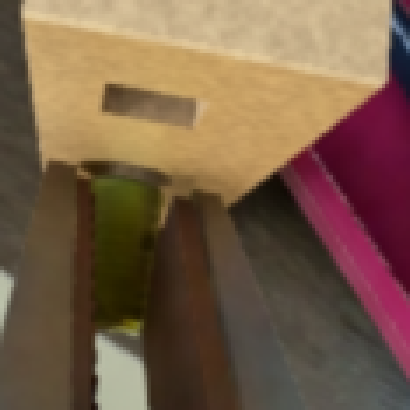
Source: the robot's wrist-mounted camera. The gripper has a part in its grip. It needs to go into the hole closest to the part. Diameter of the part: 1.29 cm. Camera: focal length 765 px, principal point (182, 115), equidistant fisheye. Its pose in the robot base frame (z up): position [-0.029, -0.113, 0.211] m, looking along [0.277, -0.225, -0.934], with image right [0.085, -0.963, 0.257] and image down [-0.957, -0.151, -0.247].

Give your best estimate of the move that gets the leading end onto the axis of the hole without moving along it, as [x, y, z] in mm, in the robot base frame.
[0.0, 0.4, 1.9]
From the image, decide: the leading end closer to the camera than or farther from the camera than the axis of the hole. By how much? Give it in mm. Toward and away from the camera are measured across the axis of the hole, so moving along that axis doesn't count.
Unclear from this view: somewhere between 8.0 mm closer and 4.0 mm farther. A closer look or another angle would help.
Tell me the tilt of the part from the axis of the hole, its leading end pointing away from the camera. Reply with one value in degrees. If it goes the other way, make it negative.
1
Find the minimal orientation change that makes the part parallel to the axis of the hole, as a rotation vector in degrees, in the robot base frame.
[0, -1, 0]
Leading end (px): (125, 184)
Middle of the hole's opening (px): (126, 174)
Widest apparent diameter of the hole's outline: 99 px
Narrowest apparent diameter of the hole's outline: 21 px
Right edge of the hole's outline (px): (175, 182)
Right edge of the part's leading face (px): (165, 191)
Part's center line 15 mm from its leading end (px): (109, 279)
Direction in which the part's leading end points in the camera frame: [0.14, -0.94, 0.30]
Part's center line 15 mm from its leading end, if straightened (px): (109, 279)
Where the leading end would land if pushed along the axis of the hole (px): (126, 176)
